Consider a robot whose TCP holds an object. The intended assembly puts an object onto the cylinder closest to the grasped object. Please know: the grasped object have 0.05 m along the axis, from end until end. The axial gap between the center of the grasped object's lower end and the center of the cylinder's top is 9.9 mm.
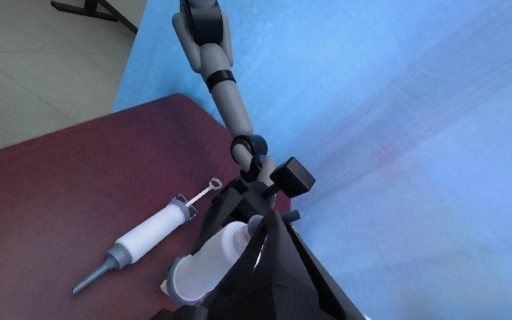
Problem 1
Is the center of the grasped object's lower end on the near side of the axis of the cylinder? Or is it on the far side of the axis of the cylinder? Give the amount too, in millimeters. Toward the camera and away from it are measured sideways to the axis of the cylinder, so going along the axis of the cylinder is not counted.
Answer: far side, 0.3 mm
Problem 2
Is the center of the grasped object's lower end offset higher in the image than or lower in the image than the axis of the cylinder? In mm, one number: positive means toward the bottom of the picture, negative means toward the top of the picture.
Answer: -3.4
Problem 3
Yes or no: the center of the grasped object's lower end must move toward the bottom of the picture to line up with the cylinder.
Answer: yes
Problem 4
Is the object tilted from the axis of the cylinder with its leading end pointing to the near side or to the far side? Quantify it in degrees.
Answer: far side, 12°
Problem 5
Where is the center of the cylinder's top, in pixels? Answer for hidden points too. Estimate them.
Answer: (253, 237)
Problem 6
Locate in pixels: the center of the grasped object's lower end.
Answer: (258, 228)
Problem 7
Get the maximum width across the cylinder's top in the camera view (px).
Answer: 31 px
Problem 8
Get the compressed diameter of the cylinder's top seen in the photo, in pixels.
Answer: 20 px
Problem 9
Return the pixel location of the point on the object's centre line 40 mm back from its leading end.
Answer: (291, 216)
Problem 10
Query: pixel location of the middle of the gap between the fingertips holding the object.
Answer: (274, 217)
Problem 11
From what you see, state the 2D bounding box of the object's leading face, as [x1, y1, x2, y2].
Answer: [247, 215, 269, 242]
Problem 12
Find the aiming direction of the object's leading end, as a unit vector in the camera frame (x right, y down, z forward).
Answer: [-0.56, 0.47, 0.68]
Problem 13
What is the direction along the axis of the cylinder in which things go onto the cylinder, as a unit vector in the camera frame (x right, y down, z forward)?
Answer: [-0.63, 0.60, 0.48]
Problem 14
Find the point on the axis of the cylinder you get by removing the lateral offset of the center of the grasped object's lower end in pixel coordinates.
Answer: (260, 232)
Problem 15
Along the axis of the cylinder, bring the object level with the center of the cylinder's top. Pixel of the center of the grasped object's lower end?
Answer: (251, 233)
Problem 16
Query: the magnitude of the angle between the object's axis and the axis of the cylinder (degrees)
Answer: 14°
